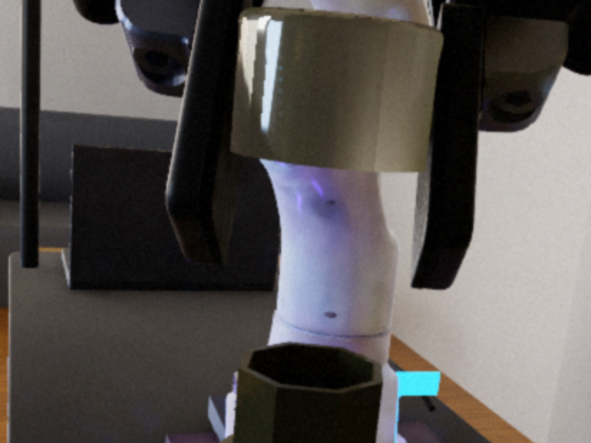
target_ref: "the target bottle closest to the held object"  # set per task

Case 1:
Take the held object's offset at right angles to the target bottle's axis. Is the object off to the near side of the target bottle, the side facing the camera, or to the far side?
near
